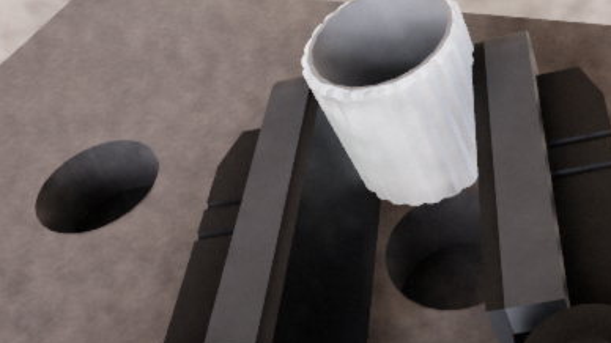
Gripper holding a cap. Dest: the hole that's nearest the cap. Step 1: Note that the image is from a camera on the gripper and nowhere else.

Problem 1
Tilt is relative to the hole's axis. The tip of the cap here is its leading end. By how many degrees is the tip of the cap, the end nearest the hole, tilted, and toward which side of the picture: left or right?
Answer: 9° to the right
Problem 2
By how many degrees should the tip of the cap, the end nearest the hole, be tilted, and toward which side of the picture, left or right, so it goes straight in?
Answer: 9° to the left
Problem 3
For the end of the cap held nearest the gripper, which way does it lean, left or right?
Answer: left
